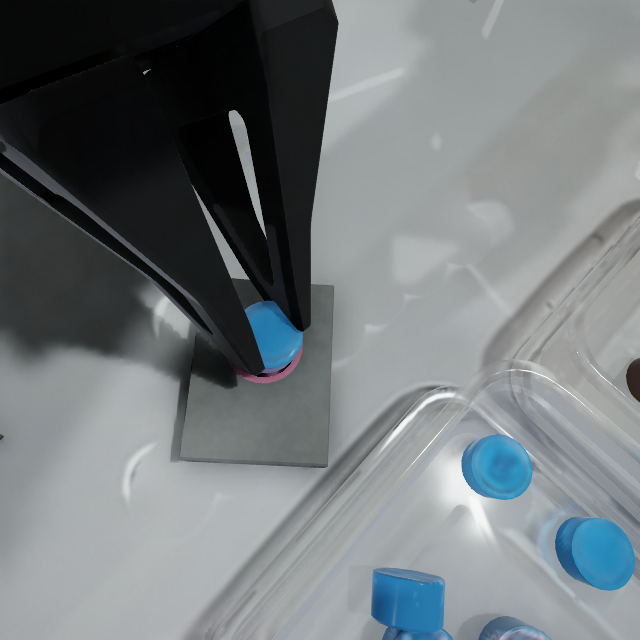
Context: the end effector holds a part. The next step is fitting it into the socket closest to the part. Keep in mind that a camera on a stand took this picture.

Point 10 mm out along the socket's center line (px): (263, 335)
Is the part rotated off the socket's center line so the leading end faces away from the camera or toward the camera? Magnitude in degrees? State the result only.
4.7° away
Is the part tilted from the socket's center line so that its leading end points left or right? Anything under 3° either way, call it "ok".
Left
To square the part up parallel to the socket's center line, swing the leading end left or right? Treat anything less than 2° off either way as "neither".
Right
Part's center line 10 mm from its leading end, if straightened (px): (264, 332)
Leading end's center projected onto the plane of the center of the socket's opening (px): (266, 344)
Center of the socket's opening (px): (264, 345)
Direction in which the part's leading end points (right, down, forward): [-0.18, 0.26, 0.95]
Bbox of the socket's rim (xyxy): [231, 314, 296, 377]
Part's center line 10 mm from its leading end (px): (268, 334)
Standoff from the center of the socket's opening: 0.003 m
